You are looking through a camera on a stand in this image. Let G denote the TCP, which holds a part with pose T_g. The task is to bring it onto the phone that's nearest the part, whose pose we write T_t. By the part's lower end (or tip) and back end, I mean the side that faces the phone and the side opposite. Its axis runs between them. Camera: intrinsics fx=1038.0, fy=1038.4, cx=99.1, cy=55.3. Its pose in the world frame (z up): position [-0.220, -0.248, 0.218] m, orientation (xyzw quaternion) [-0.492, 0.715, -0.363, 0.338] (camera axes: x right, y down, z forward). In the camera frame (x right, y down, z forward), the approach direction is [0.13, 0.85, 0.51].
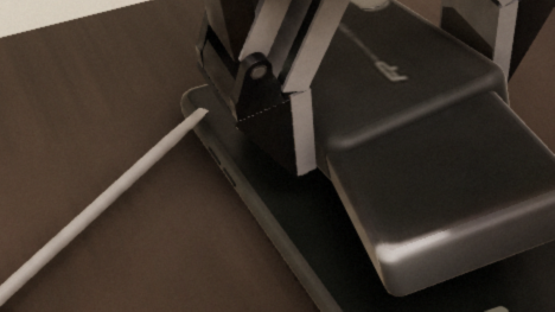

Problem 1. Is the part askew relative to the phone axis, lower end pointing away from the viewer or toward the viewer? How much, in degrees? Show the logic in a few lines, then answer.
Lower end at (394, 133)
10 mm back along its center line: (388, 105)
If it were straight, that would be at (394, 105)
The difference has a component of 0.1 px away from the viewer
At about 1.9 px/mm, that's 0.1 / 1.9 = 0.1 mm
Its back end leans asin(0.1 / 10) = 1° that way, so its lower end points toward the viewer
Final answer: 1° toward

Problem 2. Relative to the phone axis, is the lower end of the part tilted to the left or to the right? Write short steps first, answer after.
Lower end at (394, 133)
10 mm back along its center line: (388, 105)
If it were straight, that would be at (394, 105)
The difference has a component of 6.1 px to the left
At about 3.5 px/mm, that's 6.1 / 3.5 = 1.7 mm
Its back end leans asin(1.7 / 10) = 10° that way, so its lower end points to the right
Final answer: Right

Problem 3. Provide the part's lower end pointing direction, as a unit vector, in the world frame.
[-0.09, -0.15, -0.98]

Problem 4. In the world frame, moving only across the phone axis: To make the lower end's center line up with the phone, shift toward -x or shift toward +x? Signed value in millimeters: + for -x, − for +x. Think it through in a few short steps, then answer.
Move to the right ≈ -9.0 mm, along [-0.50, -0.87, 0.00]
Move away from the viewer ≈ 2.8 mm, along [0.87, -0.50, 0.00]
x: -9.0 × -0.5 + 2.8 × 0.87 = 6.9 mm
Final answer: -6.9

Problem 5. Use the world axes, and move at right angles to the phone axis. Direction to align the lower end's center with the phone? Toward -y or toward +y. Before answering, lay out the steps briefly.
Move to the right ≈ -9.0 mm, along [-0.50, -0.87, 0.00]
Move away from the viewer ≈ 2.8 mm, along [0.87, -0.50, 0.00]
y: -9.0 × -0.87 + 2.8 × -0.5 = 6.4 mm
Final answer: +y

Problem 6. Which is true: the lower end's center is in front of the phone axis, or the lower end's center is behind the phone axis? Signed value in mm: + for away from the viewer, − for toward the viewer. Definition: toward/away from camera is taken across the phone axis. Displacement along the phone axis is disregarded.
-2.8

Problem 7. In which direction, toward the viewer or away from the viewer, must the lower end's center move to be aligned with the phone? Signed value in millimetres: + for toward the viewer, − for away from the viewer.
-2.8

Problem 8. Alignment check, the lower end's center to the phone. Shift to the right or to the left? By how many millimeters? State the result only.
9.0 mm left

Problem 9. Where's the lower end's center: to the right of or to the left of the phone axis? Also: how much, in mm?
9.0 mm right

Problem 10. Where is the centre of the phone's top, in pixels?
(363, 176)

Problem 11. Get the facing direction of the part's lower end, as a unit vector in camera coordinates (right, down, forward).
[0.29, 0.84, 0.45]

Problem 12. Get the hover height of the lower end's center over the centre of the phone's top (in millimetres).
19.1

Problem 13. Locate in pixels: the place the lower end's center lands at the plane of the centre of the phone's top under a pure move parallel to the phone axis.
(393, 183)

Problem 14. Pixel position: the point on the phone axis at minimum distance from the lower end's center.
(363, 126)
